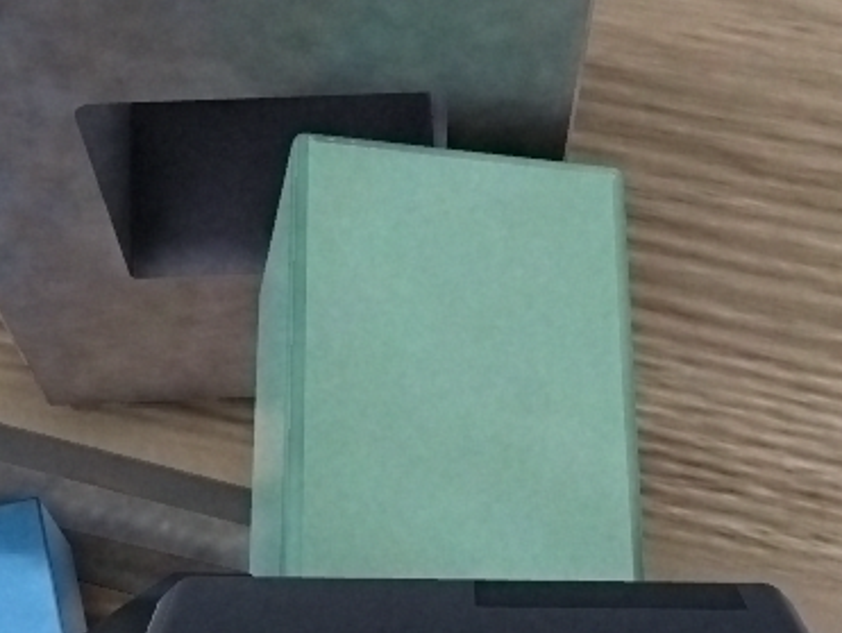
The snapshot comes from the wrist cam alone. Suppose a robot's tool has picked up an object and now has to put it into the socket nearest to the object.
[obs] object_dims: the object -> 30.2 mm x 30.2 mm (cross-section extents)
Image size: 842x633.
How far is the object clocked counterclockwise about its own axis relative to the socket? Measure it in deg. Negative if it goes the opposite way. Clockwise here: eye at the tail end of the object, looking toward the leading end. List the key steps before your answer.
Across its leading end, its midline runs from [275, 213] to [580, 245]
Matched to the socket, that would run from [274, 228] to [586, 230]
So it's rolled about 11° clockwise
Final answer: -11
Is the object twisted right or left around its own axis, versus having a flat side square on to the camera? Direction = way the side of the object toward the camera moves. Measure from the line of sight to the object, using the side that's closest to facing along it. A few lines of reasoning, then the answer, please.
Across its leading end, its midline runs from [275, 213] to [580, 245]
Square to the camera, that would run from [274, 230] to [586, 229]
So it's rolled about 12° right
Final answer: Right
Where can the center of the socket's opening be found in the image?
[275, 193]
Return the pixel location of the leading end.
[430, 229]
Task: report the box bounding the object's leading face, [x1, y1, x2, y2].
[259, 123, 627, 314]
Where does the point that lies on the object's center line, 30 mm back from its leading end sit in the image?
[433, 521]
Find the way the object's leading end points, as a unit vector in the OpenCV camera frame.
[-0.02, -0.94, 0.35]
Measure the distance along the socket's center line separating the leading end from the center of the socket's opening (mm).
4.0 mm
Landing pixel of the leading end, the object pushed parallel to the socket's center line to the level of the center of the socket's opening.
[428, 193]
